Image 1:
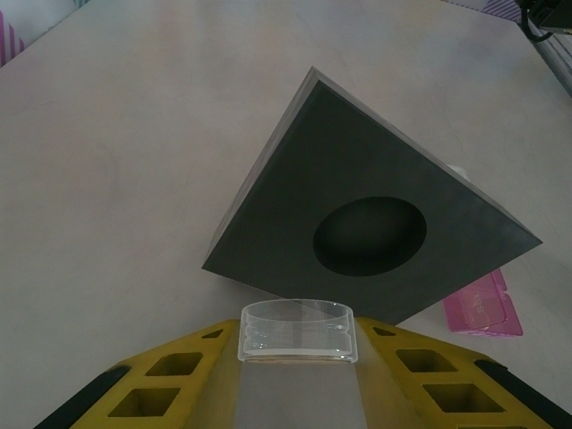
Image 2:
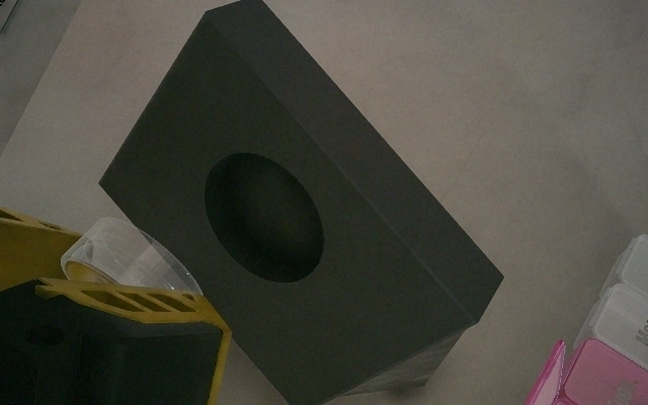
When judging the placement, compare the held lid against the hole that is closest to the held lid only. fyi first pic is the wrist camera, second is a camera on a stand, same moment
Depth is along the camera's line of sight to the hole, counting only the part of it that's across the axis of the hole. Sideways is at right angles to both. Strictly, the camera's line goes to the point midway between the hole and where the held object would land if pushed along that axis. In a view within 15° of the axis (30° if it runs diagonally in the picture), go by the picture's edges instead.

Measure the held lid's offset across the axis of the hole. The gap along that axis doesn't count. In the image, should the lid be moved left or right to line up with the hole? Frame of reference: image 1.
Right

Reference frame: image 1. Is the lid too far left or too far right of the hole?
left

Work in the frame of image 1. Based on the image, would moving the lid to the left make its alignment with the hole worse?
Yes

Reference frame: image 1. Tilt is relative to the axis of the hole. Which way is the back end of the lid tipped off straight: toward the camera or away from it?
The back end is tipped away from the camera.

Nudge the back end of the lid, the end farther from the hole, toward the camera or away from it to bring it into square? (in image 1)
Toward the camera

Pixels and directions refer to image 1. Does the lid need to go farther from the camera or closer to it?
Closer to the camera, by 13.9 mm.

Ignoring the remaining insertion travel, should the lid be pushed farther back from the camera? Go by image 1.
No.

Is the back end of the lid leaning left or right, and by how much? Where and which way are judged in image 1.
Left, 4°

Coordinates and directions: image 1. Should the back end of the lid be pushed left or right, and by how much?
Right, 4°
